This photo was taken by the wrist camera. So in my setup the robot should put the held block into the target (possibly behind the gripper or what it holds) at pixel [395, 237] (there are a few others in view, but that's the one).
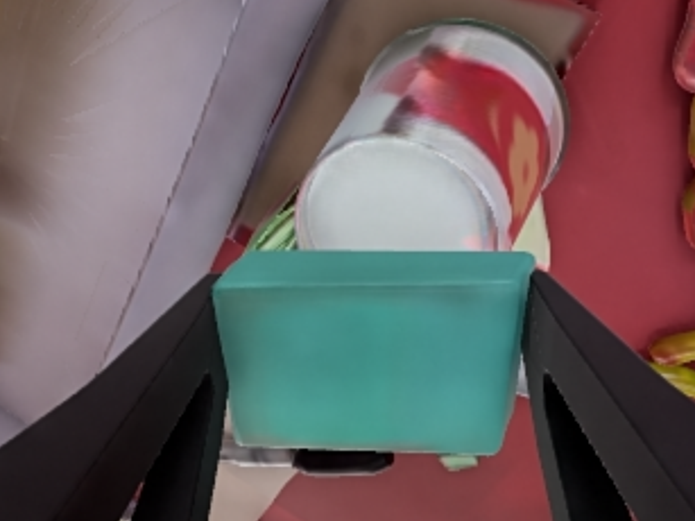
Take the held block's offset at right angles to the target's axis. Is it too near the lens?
Yes
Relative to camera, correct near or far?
Far
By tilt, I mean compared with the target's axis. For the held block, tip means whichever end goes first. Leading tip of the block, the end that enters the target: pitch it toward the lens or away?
Away
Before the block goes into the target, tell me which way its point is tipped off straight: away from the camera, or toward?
Toward
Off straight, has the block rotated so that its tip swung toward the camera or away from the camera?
Toward the camera
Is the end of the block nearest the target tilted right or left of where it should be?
left
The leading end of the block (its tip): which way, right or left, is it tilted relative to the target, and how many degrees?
Left, 16°
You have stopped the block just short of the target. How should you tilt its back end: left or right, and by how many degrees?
Left, 16°
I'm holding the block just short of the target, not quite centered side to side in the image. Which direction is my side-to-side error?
Rightward.
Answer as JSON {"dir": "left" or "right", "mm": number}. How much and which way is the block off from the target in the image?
{"dir": "right", "mm": 5.0}
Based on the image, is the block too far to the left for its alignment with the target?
No
